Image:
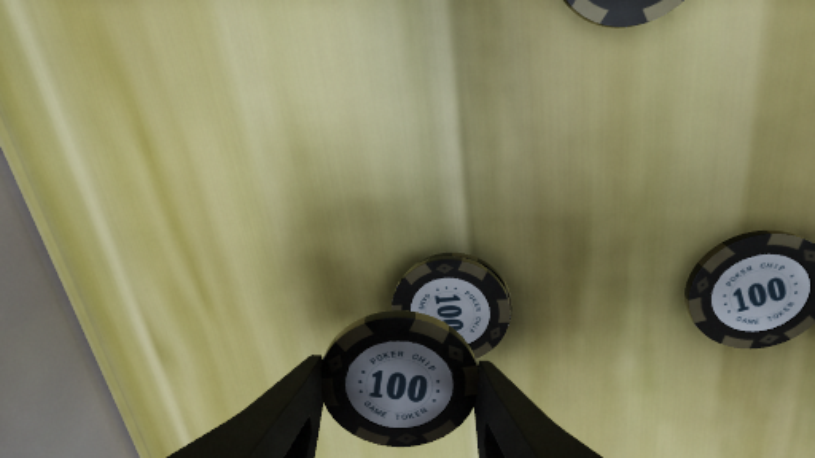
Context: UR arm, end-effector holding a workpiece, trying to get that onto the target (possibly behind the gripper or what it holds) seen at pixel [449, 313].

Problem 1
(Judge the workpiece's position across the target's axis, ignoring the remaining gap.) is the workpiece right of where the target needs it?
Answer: no
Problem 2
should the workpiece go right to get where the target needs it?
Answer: yes
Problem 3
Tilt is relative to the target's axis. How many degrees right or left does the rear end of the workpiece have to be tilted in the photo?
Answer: 7° left.
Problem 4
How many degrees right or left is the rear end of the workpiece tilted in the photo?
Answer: 7° right.
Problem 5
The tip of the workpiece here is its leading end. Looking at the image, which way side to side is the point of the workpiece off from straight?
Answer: Left
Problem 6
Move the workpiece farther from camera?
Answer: Yes
